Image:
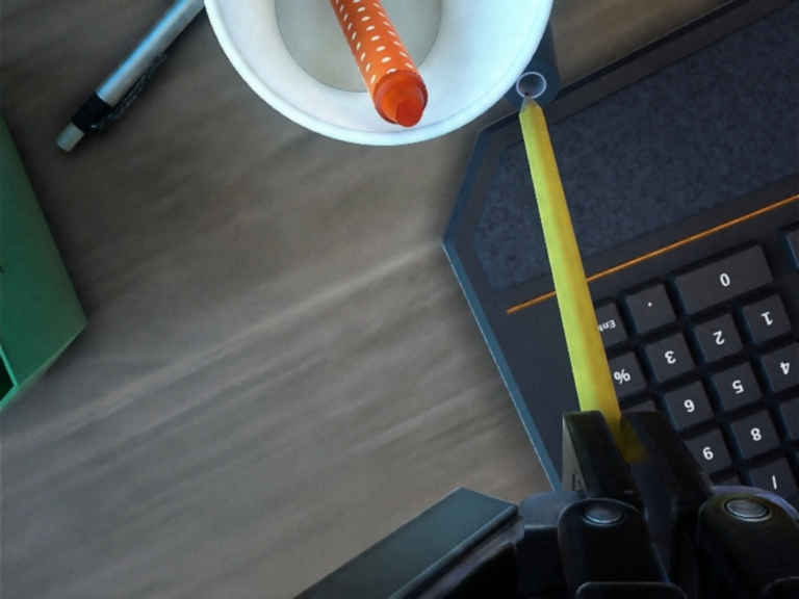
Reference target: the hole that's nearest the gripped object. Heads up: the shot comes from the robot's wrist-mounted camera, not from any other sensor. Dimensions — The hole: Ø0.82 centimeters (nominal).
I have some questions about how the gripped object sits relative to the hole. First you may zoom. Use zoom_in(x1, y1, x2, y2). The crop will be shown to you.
zoom_in(470, 30, 600, 160)
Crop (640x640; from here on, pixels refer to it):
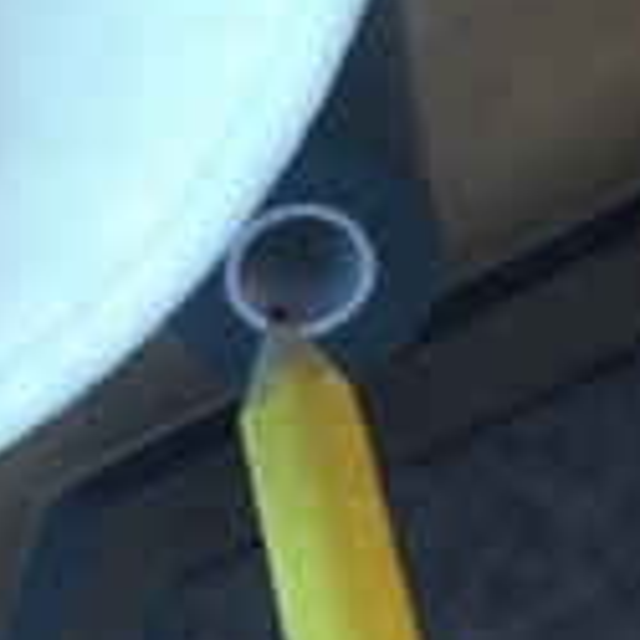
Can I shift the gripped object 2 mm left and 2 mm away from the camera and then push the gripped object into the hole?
Not yet. That move goes the wrong way. Tilt the gripped object's back end 3 deg left and 6 deg away from the camera, pivoting on its leading end. Move the gripped object 2 mm right and 2 mm away from the camera. Then guide it straight in.
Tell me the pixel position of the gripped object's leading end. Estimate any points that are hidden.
(275, 308)
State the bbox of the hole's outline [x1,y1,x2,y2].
[236, 215, 363, 326]
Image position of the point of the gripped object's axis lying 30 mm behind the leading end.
(326, 527)
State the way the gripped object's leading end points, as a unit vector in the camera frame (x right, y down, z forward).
[0.01, -0.61, 0.80]
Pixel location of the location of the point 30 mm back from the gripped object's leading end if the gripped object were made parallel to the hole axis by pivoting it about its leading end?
(304, 580)
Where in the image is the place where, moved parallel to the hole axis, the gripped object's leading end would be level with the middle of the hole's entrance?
(269, 254)
